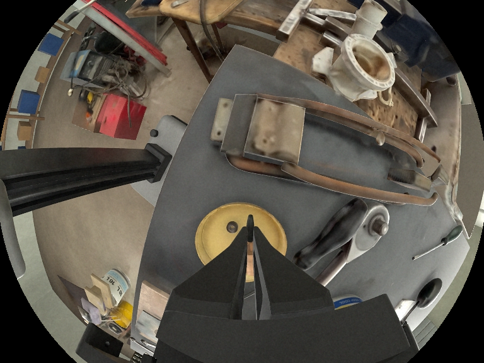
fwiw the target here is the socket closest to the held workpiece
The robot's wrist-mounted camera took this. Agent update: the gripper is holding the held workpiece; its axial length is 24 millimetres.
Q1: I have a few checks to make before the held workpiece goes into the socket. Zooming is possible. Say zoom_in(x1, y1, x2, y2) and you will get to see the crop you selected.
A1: zoom_in(190, 190, 290, 290)
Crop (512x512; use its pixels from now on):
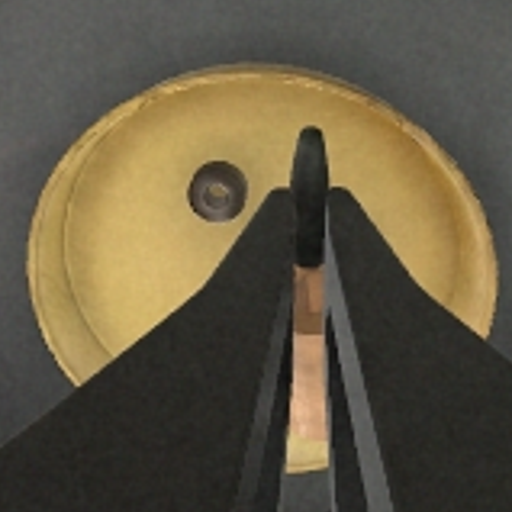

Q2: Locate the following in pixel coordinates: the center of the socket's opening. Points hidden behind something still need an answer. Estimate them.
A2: (317, 292)

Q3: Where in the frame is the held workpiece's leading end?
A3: (309, 258)

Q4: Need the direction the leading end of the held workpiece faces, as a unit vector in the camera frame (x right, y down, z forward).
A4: [0.03, 0.87, 0.50]

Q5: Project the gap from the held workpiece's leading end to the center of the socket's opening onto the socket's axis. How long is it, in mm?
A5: 9.9 mm

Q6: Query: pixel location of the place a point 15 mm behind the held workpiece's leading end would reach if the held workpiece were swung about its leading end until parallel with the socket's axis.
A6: (298, 172)

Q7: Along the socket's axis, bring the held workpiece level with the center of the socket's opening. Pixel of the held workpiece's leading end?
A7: (315, 307)

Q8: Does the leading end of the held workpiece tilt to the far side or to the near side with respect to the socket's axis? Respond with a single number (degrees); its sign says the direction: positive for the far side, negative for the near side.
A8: 9

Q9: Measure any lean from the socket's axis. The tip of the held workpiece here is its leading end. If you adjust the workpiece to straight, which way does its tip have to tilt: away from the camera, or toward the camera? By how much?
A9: Toward the camera, 9 degrees

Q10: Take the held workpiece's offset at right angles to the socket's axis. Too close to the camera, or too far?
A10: Too close.

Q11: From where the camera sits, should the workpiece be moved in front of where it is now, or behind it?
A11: behind

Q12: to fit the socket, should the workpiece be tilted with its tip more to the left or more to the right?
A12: right

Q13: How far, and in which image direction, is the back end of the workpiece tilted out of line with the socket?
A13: 5° to the right
